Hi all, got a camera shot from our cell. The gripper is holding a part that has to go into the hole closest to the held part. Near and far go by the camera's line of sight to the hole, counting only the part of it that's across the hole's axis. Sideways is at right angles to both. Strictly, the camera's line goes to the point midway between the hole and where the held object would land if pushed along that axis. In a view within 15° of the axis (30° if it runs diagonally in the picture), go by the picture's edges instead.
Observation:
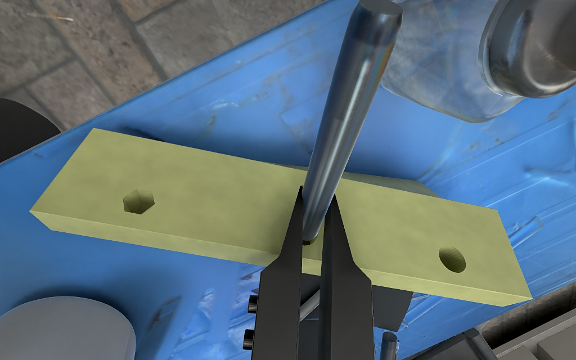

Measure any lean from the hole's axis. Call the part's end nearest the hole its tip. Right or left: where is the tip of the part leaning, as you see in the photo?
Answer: right
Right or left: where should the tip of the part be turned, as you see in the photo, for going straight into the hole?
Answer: left
